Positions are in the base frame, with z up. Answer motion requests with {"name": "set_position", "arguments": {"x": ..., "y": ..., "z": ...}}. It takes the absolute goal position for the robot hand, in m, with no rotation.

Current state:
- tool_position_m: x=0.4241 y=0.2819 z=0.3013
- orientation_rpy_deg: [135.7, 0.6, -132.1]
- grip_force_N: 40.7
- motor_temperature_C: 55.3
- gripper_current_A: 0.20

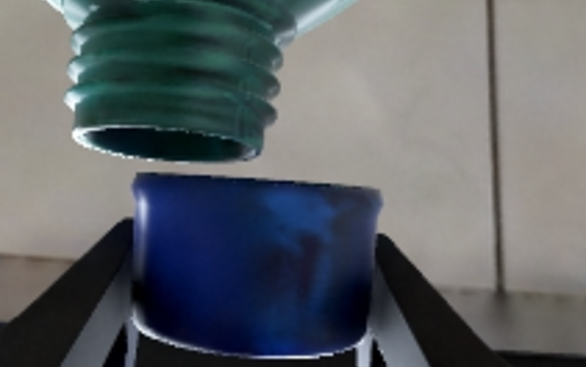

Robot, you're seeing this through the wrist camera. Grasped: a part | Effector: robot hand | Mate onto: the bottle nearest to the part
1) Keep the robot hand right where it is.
{"name": "set_position", "arguments": {"x": 0.4241, "y": 0.2819, "z": 0.3013}}

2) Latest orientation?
[135.7, 0.6, -132.1]
